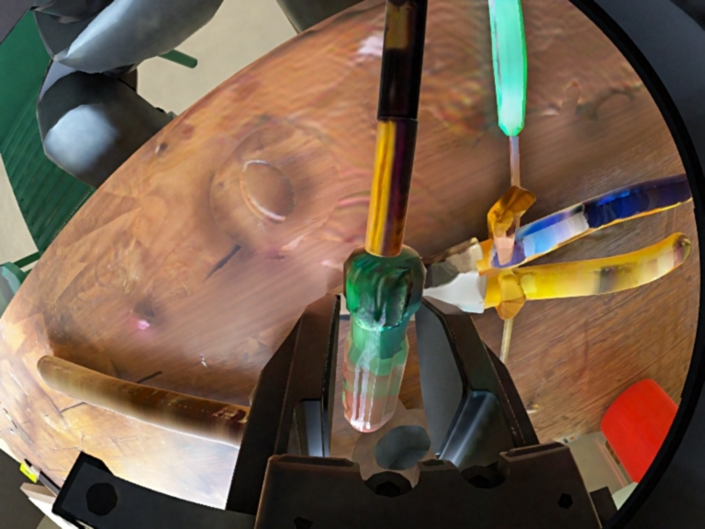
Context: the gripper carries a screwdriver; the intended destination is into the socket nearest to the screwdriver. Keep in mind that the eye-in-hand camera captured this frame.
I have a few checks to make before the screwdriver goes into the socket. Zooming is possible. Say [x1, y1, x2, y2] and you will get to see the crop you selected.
[210, 239, 500, 529]
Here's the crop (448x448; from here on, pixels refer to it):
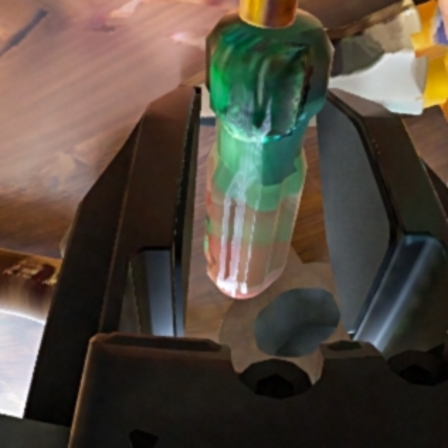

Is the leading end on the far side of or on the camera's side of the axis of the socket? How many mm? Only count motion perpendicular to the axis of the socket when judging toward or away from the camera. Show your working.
Leading end at (241, 277), socket at (295, 321)
Gap along the axis ≈ 20.6 mm
Pushed straight in, it lands at (262, 318)
Its miss has a component of 15.8 px away from the camera
Scale that way ≈ 2.35 px/mm
Offset = 15.8 / 2.35 = 6.7 mm
Answer: far side, 6.7 mm

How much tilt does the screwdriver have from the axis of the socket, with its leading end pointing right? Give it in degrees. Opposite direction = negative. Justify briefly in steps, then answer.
Leading end at (241, 277)
50 mm back along its center line: (260, 151)
If it were straight, that would be at (176, 140)
The difference has a component of 71.1 px right
At about 4.31 px/mm, that's 71.1 / 4.31 = 16.5 mm
Its rear end leans asin(16.5 / 50) = 19° that way, so its leading end points left
Answer: -19

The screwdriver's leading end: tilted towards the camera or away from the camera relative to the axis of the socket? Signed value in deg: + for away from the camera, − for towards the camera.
16

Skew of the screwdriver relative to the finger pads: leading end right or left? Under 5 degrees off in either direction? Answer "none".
none

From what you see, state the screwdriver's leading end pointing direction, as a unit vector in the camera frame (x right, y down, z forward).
[-0.05, 0.88, 0.48]

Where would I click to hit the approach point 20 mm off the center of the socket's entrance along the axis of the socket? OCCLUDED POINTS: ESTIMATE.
(278, 280)

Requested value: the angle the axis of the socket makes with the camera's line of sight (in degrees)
40 degrees
